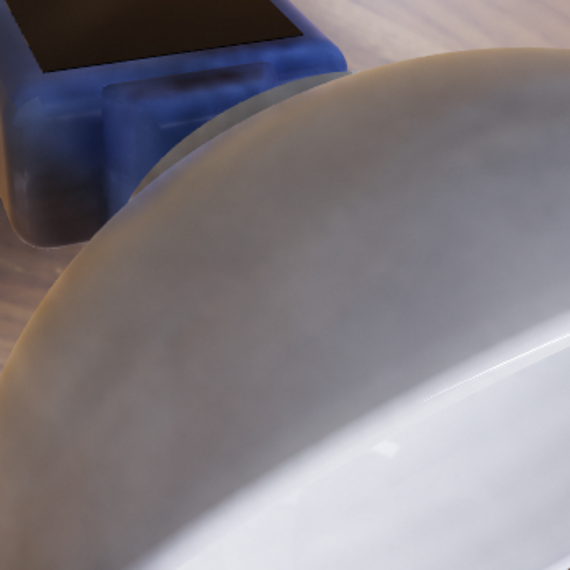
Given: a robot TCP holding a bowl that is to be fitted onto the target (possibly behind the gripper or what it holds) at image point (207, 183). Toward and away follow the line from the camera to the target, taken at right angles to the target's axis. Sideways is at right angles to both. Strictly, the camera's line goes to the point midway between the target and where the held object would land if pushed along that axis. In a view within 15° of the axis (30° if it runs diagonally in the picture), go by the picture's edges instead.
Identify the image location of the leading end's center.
[271, 187]
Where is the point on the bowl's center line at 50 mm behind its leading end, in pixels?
[421, 455]
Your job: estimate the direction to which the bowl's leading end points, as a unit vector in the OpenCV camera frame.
[-0.40, -0.76, 0.52]
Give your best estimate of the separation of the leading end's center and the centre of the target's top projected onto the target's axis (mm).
10 mm
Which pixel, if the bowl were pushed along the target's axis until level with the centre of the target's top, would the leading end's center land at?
[248, 155]
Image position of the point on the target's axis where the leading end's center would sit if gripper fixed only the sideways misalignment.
[229, 215]
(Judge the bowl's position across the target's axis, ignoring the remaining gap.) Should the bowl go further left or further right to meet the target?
left
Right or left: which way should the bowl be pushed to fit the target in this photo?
It should be pushed to the left.
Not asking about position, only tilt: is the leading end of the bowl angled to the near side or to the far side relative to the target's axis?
Near side
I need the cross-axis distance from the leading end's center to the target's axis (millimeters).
9 mm
